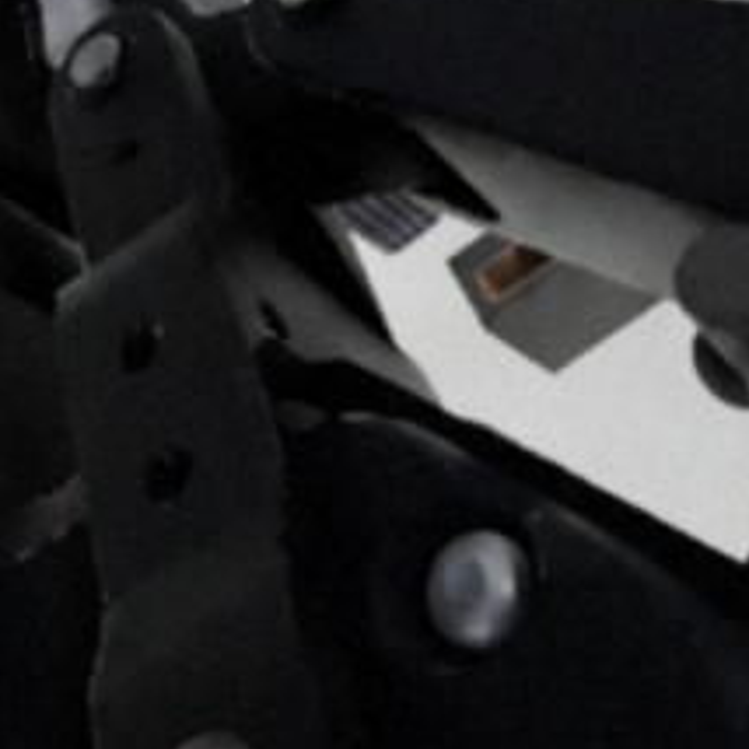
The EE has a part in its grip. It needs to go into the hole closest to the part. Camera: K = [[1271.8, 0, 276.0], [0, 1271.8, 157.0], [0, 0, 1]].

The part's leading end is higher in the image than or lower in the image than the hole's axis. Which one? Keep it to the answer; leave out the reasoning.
lower

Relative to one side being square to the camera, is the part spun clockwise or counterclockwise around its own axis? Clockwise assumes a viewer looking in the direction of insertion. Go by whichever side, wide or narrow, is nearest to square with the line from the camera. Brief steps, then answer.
Across its leading end, its midline runs from [384, 249] to [441, 206]
Square to the camera, that would run from [390, 256] to [435, 200]
So it's rolled about 17° clockwise
So: clockwise

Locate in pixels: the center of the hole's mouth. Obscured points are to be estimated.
[518, 262]

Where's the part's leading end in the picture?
[412, 228]

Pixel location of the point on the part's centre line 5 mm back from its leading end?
[398, 217]

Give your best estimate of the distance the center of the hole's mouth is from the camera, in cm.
23.6 cm

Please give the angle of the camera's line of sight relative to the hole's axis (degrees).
30

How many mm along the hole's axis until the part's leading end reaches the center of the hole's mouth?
31.8 mm

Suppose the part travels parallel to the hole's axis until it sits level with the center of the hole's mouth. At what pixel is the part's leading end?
[492, 286]

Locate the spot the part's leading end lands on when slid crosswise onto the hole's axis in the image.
[441, 201]

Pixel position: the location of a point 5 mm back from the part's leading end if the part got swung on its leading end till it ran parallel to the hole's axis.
[398, 217]
